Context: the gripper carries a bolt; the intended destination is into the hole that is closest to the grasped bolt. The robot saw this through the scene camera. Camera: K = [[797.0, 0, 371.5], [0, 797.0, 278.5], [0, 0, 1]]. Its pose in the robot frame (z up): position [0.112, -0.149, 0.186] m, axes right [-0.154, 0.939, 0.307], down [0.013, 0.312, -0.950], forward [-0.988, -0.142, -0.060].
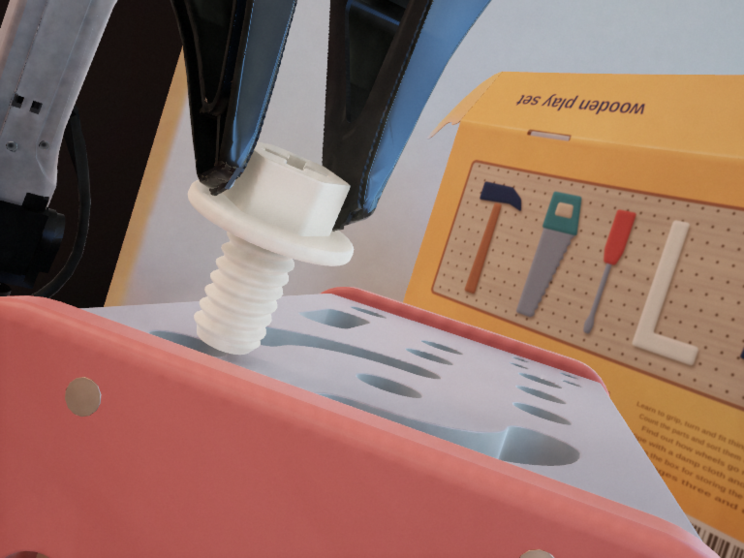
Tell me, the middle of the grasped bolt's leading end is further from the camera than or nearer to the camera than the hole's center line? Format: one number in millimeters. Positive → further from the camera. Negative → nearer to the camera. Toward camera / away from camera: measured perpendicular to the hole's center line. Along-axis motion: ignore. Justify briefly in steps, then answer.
Bottom at (225, 340), hole at (188, 343)
Gap along the axis ≈ 2.6 mm
Pushed straight in, it lands at (221, 352)
Its miss has a component of 0.2 px further from the camera
Scale that way ≈ 1.03 px/mm
Offset = 0.2 / 1.03 = 0.2 mm
Final answer: 0.2
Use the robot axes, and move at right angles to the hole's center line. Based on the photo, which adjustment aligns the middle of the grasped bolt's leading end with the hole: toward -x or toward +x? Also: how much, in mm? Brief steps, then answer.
Move to the right ≈ -6.7 mm, along [-0.31, 0.95, 0.00]
Move further from the camera ≈ -0.2 mm, along [-0.95, -0.31, 0.00]
x: -6.7 × -0.31 + -0.2 × -0.95 = 2.3 mm
Final answer: 2.3 mm +x
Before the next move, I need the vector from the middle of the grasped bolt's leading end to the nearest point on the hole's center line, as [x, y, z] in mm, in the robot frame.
[2.3, -6.3, 0.0]
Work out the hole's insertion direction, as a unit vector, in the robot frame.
[0.00, 0.00, -1.00]
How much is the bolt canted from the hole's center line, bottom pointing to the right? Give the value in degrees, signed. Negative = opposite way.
-4
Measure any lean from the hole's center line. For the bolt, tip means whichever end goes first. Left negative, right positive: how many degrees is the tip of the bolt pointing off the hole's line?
-4°
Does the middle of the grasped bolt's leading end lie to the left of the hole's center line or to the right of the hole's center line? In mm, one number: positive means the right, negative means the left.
6.7
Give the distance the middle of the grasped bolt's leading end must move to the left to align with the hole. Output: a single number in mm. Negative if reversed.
6.7
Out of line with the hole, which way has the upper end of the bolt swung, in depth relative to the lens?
Toward the lens
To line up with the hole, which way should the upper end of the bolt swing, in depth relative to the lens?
Away from the lens
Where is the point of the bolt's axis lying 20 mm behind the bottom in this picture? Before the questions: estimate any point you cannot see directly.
(262, 249)
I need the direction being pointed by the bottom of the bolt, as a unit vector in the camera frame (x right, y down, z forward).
[-0.40, 0.89, 0.24]
